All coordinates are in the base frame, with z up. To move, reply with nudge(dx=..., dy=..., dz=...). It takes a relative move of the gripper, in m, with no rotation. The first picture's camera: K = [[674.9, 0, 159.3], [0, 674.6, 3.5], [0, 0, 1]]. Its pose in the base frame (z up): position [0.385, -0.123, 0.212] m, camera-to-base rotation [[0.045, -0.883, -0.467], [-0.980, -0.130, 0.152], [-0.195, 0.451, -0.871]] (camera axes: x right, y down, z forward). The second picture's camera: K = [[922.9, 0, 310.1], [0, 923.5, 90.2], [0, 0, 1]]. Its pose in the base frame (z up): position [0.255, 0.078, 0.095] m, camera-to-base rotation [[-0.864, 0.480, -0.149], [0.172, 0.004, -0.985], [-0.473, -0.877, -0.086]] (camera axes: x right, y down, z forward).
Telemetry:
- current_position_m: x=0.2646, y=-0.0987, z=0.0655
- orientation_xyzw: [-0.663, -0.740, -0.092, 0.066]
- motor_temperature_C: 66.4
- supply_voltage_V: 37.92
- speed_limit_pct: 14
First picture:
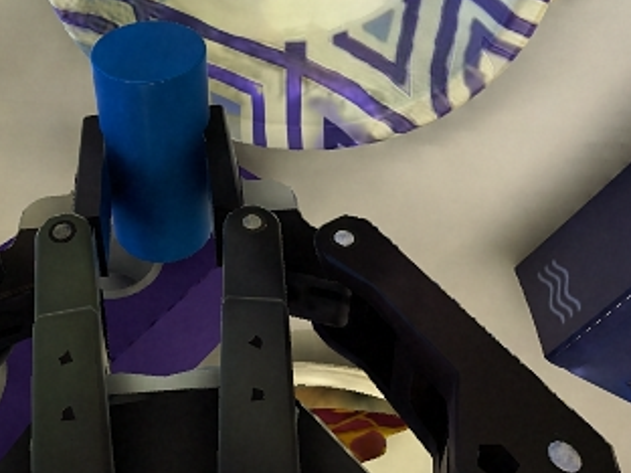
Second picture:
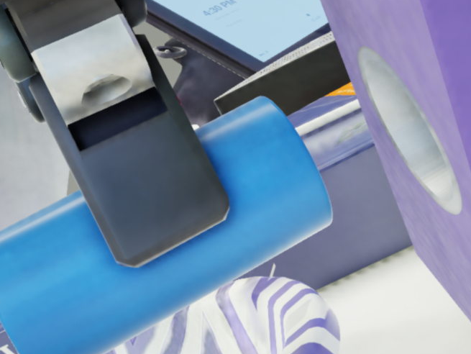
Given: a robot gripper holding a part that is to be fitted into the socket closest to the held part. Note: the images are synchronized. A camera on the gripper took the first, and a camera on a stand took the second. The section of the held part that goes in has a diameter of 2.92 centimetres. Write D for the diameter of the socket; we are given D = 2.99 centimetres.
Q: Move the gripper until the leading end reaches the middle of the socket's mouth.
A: nudge(dx=-0.0189, dy=0.0172, dz=-0.0030)
